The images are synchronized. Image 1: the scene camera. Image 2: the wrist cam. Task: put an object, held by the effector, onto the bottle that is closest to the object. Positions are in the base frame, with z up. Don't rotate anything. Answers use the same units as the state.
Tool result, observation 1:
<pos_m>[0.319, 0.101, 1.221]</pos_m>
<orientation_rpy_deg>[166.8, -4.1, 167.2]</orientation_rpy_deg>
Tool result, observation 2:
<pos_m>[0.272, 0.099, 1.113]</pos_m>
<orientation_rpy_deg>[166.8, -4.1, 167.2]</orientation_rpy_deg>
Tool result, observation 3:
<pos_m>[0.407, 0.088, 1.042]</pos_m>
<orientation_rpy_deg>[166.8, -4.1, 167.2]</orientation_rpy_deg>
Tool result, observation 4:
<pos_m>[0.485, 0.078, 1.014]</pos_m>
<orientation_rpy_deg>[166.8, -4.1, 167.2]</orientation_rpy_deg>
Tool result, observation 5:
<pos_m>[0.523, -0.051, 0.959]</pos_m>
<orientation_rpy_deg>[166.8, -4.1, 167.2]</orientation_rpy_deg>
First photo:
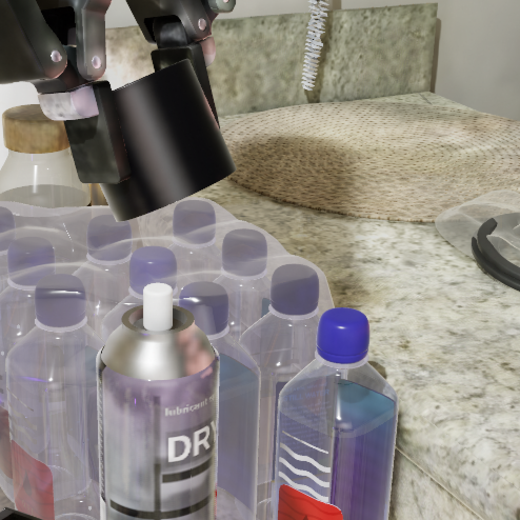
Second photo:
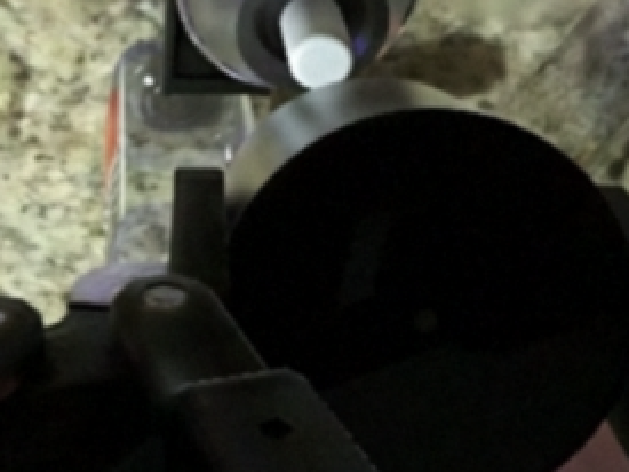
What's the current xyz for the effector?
[0.523, -0.051, 0.959]
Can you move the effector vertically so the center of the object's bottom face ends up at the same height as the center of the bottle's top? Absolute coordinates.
[0.523, -0.051, 0.918]
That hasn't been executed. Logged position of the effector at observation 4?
[0.485, 0.078, 1.014]
